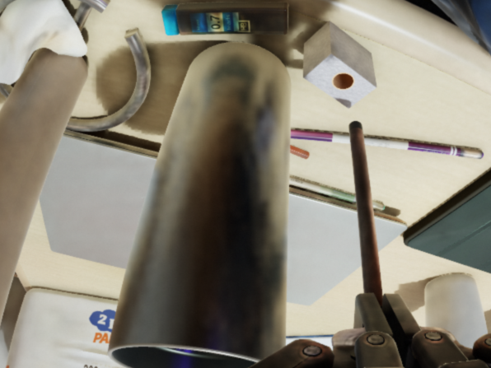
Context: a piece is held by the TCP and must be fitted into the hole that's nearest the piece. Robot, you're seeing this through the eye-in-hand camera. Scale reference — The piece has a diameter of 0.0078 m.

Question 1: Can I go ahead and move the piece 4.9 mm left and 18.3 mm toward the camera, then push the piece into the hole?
Not yet. Tilt the piece's tail end 4° away from the camera, pivoting on its leading end. Then make that move, and slide it straight in.
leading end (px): [355, 125]
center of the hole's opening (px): [343, 81]
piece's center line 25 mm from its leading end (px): [359, 155]
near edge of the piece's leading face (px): [354, 120]
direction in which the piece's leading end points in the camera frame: [0.01, -0.81, 0.59]
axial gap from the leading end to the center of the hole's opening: 18.1 mm
